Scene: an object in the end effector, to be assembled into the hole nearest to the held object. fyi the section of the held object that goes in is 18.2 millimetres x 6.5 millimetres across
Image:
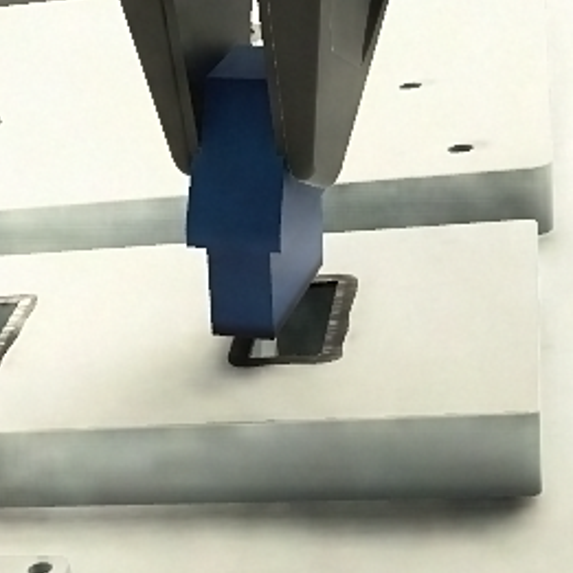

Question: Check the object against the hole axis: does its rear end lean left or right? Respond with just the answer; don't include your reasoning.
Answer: Right
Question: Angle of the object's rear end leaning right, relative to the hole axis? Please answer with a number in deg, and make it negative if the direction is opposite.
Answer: 3
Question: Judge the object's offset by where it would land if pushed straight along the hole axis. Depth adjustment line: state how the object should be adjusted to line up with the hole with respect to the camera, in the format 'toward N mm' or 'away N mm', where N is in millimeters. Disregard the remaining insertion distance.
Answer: away 1.0 mm
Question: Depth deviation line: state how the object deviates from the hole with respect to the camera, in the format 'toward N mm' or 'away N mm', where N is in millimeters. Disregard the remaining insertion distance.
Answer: toward 1.0 mm
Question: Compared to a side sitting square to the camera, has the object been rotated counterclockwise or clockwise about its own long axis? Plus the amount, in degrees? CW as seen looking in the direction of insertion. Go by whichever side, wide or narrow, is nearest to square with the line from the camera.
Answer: Clockwise, 18 deg
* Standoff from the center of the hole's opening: 3.0 mm
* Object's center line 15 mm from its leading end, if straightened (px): (254,160)
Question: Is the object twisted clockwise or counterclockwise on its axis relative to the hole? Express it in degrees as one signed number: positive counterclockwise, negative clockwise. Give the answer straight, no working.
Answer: -10
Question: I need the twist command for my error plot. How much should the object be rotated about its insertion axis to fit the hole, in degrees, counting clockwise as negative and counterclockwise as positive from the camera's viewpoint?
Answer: 10°
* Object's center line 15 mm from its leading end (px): (263,162)
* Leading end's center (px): (269,298)
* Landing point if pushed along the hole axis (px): (271,324)
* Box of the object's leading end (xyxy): [211, 259, 323, 340]
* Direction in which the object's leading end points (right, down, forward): [0.13, 0.85, 0.52]
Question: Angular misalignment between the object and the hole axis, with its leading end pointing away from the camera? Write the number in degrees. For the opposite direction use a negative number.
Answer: 3
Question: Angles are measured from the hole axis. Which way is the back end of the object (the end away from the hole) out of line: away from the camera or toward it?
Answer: Toward it
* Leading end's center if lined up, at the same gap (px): (292,291)
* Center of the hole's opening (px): (294,317)
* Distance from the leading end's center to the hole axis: 2.6 mm
